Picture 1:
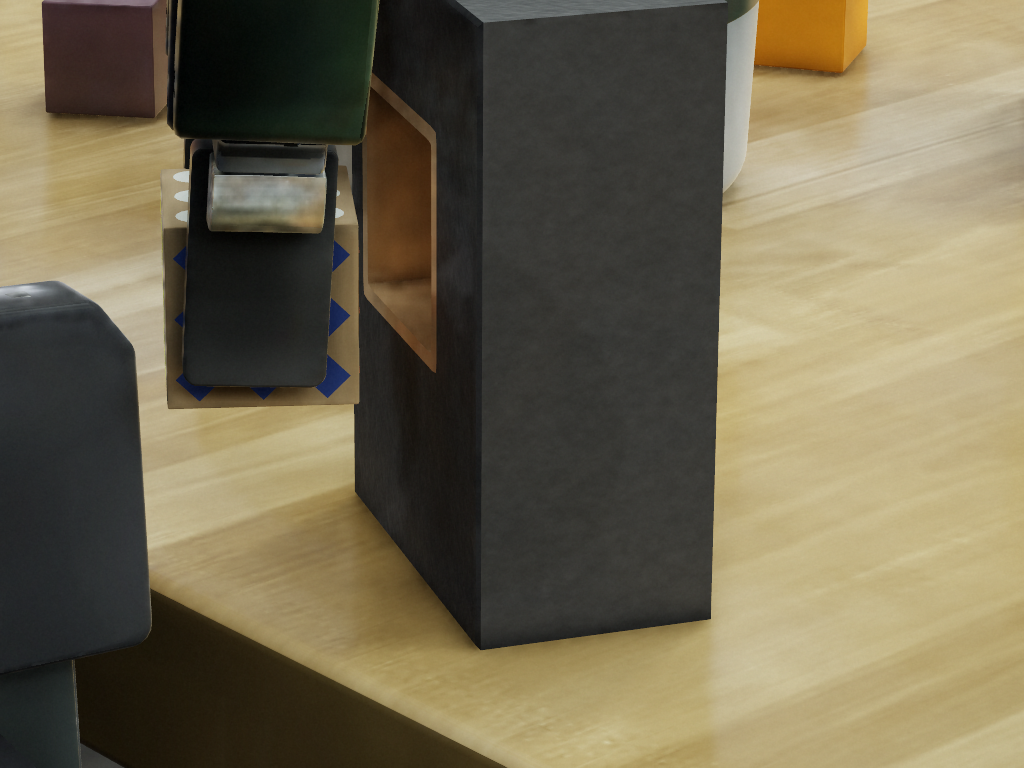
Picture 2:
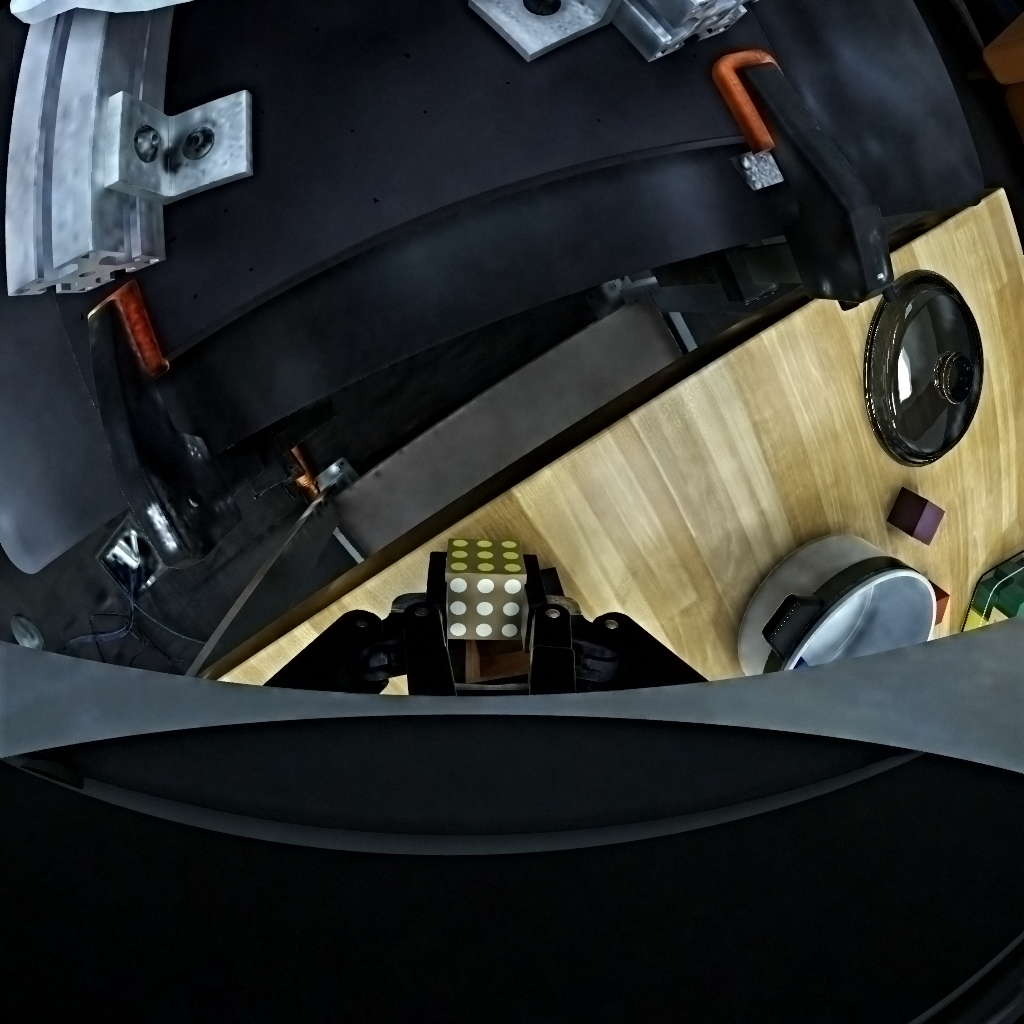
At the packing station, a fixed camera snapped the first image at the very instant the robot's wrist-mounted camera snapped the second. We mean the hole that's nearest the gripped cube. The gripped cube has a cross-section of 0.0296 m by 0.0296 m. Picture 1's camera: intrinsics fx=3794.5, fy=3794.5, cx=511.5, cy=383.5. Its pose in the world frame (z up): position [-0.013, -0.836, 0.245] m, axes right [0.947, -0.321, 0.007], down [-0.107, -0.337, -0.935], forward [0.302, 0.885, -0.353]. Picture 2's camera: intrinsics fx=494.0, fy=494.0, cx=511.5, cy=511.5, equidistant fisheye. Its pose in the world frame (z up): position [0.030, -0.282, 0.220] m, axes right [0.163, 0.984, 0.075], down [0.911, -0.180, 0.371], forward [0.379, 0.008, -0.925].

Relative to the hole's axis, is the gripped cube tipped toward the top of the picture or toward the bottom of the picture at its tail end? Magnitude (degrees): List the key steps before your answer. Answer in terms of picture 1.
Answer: Leading end at (354, 283)
20 mm back along its center line: (225, 286)
If it were straight, that would be at (229, 296)
The difference has a component of 9.9 px toward the top of the picture
At about 6.47 px/mm, that's 9.9 / 6.47 = 1.5 mm
Its tail end leans asin(1.5 / 20) = 4° that way, so its leading end points toward the bottom of the picture
So: 4° up

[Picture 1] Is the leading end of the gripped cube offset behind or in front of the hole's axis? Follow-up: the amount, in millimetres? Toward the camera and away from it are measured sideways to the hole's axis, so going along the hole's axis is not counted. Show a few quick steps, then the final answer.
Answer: Picture 1: leading end at (354, 283), hole at (398, 216)
Picture 2: leading end at (482, 619), hole at (513, 644)
Let g be the gap along the axis, d the offset away from picture 1's camera, and s the offset downward in picture 1
s ≈ 9.7 mm
In picture 1 it looks 7.9 mm out along the axis: 0.96 g + 0.28 d = 7.9
In picture 2 it looks -10.1 mm across the axis (right is positive): 0.96 d - 0.29 s = -10.1
Solving: g = 10.4 mm, d = -7.6 mm
So: 7.6 mm in front

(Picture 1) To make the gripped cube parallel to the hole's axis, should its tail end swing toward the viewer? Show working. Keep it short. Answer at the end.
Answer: If it were straight, the gripped cube would be seen about 75° from end-on
It's seen about 87° from end-on
Its tail end leans 87 - 75 = 12° away from the viewer, so its leading end points toward the viewer
So: Yes
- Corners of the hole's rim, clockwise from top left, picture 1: (366, 82), (431, 142), (431, 354), (367, 285)
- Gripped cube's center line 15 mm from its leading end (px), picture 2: (483, 587)
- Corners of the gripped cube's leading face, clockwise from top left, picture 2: (447, 599), (515, 600), (521, 640), (444, 639)
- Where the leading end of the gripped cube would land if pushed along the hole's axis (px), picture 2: (487, 639)
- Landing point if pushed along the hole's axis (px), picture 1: (418, 276)
